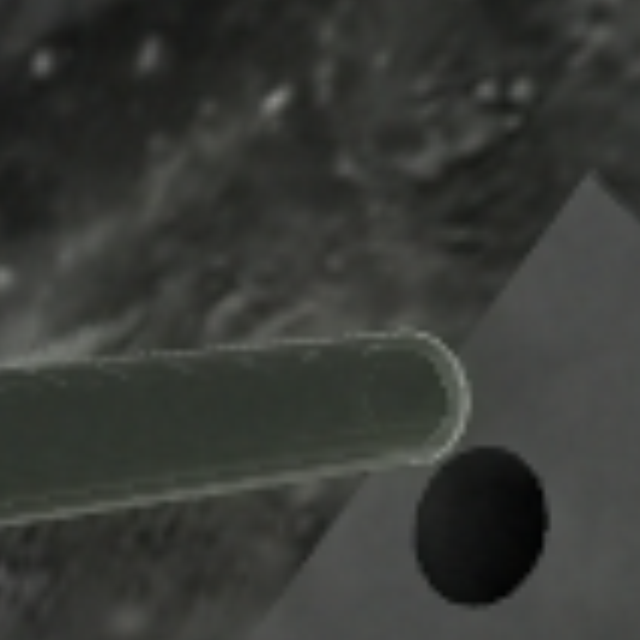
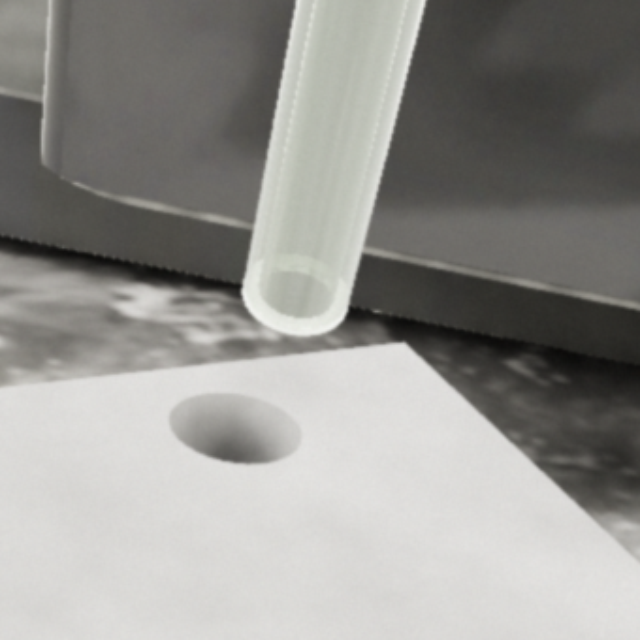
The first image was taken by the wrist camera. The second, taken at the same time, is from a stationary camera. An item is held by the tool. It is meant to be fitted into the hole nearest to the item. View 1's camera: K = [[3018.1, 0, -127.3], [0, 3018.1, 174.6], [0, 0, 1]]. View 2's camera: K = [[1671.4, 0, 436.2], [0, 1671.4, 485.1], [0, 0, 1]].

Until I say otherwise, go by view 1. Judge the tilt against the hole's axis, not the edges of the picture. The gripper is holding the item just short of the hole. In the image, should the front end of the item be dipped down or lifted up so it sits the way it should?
down

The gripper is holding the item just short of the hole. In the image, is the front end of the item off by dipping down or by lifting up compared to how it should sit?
up

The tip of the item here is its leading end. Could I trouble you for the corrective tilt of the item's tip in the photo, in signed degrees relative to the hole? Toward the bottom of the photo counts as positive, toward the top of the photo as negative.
+13°

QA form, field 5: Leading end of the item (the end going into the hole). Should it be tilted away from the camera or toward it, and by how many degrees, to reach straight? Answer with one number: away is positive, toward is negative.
-11°

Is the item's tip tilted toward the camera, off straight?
No.

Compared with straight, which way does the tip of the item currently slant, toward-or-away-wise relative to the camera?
Away from the camera

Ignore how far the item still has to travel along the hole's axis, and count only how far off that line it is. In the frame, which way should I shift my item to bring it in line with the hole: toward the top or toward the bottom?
bottom
